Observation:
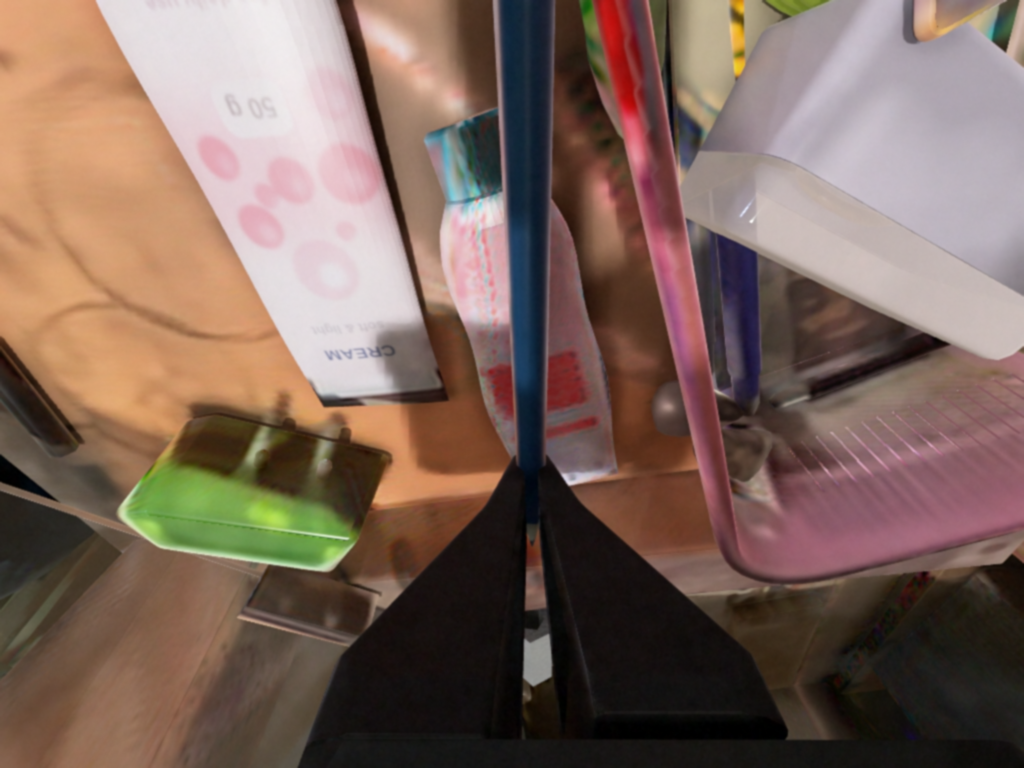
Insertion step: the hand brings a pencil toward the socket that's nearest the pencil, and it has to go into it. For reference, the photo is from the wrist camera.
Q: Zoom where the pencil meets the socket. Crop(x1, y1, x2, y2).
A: crop(440, 500, 620, 680)
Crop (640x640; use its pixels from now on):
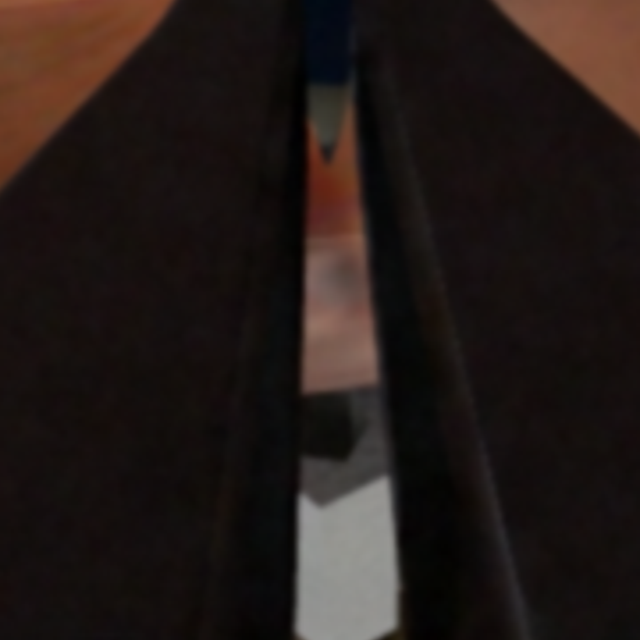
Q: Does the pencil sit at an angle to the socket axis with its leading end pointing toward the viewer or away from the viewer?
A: Away
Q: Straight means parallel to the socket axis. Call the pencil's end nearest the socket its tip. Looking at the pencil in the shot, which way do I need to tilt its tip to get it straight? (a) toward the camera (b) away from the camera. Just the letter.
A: a
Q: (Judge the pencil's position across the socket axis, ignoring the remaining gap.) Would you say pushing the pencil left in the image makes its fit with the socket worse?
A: No
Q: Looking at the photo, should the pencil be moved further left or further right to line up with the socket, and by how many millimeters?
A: Further left, 2 mm
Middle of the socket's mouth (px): (327, 420)
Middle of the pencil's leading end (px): (328, 161)
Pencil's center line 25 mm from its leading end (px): (325, 8)
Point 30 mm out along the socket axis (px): (318, 283)
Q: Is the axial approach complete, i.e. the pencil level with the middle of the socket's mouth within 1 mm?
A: No
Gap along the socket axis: 54 mm
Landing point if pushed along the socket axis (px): (342, 435)
